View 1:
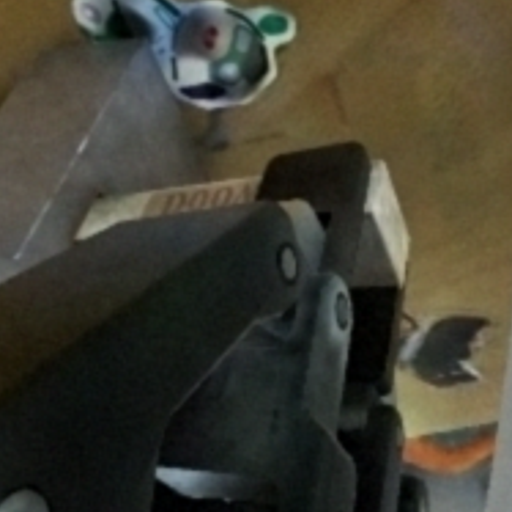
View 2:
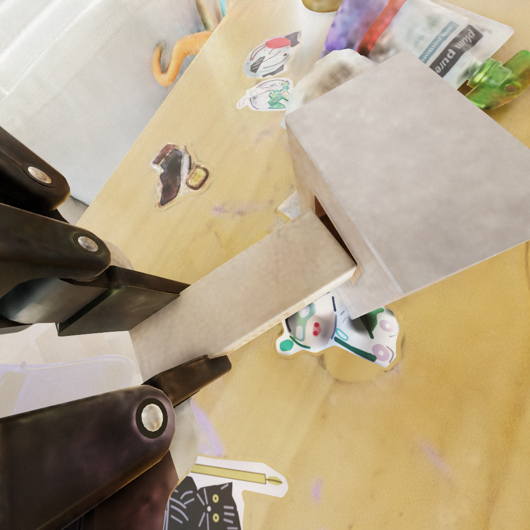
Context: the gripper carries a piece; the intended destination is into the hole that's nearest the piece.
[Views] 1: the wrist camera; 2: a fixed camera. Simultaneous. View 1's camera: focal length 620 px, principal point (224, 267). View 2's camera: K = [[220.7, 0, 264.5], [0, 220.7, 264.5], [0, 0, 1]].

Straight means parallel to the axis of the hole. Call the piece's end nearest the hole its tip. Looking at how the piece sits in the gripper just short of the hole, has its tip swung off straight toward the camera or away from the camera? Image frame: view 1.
Its tip has swung 5.3° away from the camera.
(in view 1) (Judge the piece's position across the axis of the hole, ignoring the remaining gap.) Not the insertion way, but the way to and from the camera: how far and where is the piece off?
2.5 mm too close to the camera
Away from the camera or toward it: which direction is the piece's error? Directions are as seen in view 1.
Toward the camera.
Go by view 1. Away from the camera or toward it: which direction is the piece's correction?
Away from the camera.
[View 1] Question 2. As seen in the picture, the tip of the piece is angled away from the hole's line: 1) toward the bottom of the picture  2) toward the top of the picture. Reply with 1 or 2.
1
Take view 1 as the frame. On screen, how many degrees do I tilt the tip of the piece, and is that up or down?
5.1°, up
